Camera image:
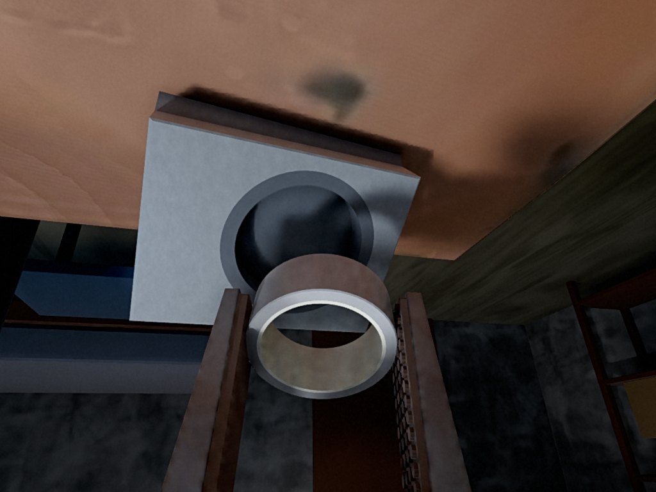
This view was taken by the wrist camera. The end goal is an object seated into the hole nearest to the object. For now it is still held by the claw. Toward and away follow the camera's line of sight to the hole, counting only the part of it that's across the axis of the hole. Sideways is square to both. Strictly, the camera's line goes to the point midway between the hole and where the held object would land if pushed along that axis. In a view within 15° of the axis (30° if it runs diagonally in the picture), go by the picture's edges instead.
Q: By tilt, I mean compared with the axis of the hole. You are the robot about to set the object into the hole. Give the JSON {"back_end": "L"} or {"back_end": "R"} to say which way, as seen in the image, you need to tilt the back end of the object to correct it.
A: {"back_end": "R"}
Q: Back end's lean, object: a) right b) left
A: b
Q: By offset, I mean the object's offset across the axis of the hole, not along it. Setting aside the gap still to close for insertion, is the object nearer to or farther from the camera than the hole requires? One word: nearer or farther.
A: farther
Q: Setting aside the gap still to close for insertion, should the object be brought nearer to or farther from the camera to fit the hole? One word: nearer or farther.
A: nearer
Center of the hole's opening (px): [300, 247]
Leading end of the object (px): [322, 309]
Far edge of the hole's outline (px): [323, 295]
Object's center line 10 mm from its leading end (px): [321, 330]
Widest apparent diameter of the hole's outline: 130 px
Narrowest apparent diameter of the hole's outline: 114 px
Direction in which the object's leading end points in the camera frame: [0.01, -0.53, 0.85]
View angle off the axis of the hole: 28.5°
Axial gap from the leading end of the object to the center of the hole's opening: 19 mm
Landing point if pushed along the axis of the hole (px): [309, 281]
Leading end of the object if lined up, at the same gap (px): [313, 272]
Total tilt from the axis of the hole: 17.6°
